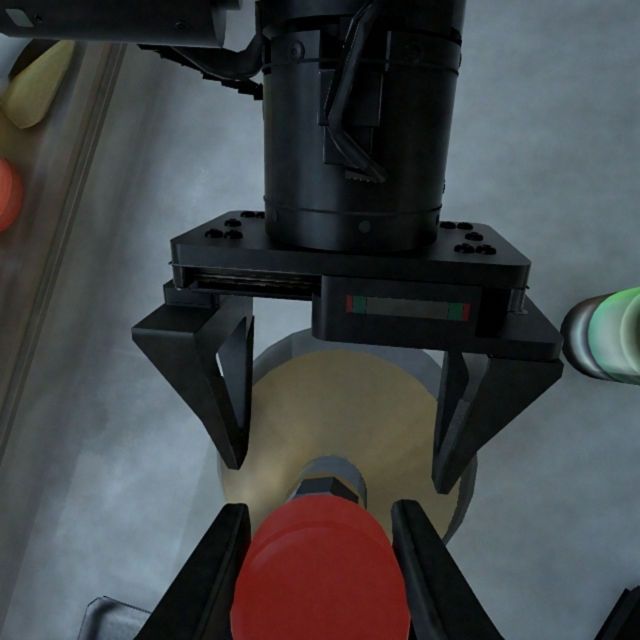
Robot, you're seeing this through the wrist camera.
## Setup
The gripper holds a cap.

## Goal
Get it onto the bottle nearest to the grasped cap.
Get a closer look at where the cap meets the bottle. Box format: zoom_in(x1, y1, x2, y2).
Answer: zoom_in(160, 320, 480, 640)
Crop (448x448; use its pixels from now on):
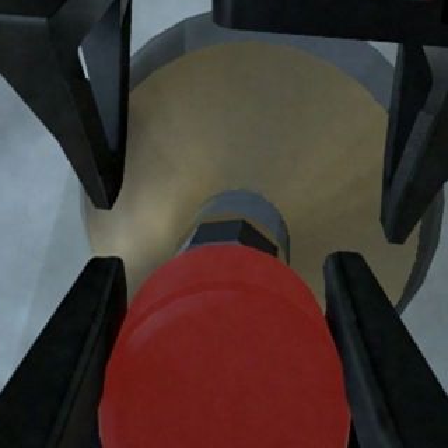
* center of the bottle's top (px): [220, 302]
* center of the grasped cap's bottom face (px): [224, 346]
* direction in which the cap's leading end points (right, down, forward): [0.00, 0.08, 1.00]
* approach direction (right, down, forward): [0.12, 0.06, 0.99]
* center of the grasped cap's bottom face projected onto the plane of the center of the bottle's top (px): [244, 263]
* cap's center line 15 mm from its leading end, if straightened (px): [211, 400]
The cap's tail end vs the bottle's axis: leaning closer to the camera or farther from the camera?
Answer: closer
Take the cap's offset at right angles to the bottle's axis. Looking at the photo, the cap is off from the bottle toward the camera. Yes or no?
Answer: Yes
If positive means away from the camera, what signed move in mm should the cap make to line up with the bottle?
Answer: +9 mm
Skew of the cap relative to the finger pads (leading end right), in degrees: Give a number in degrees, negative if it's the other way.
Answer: 0
